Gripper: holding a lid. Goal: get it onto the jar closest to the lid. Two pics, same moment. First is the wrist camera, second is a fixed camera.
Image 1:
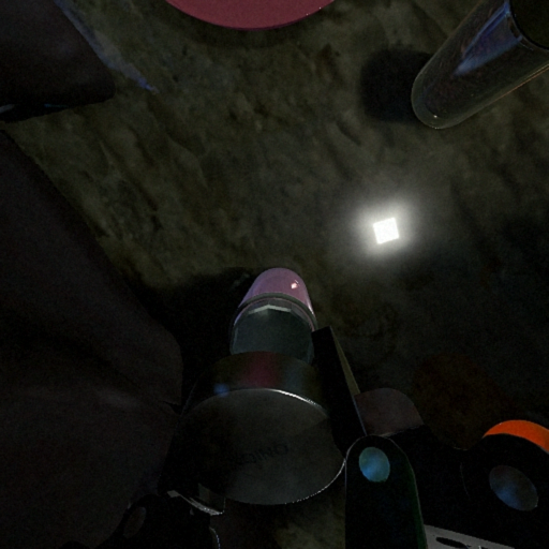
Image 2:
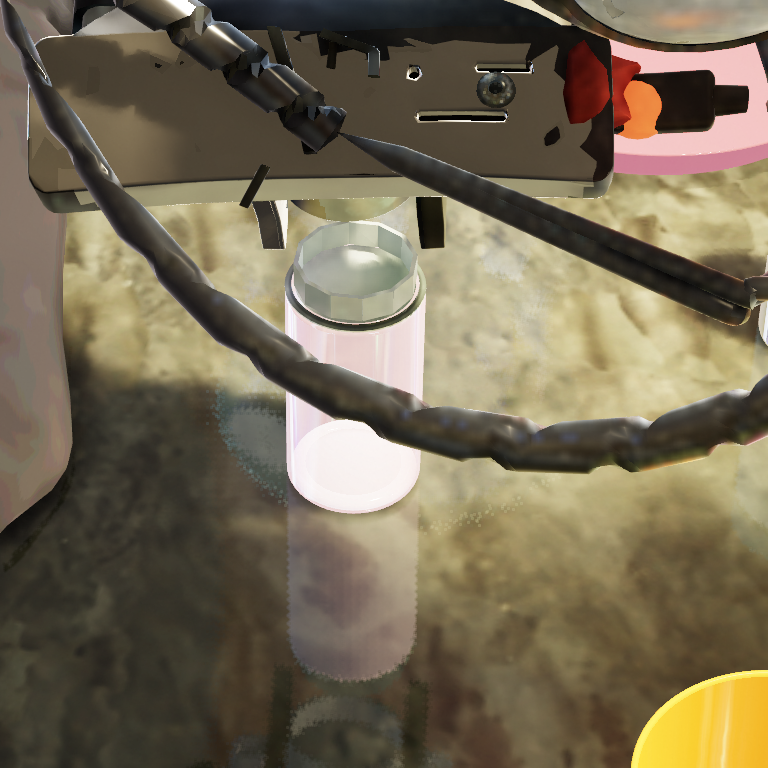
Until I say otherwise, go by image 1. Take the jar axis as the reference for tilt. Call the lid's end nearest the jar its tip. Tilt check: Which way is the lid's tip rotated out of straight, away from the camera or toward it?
The tip is rotated 11° toward the camera.

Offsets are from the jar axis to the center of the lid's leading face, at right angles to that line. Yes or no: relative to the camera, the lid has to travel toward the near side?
Yes

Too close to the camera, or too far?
Too far.

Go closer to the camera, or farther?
Closer.

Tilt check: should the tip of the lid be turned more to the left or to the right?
right

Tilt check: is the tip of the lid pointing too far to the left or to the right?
left

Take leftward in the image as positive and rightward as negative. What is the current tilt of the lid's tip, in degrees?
2°
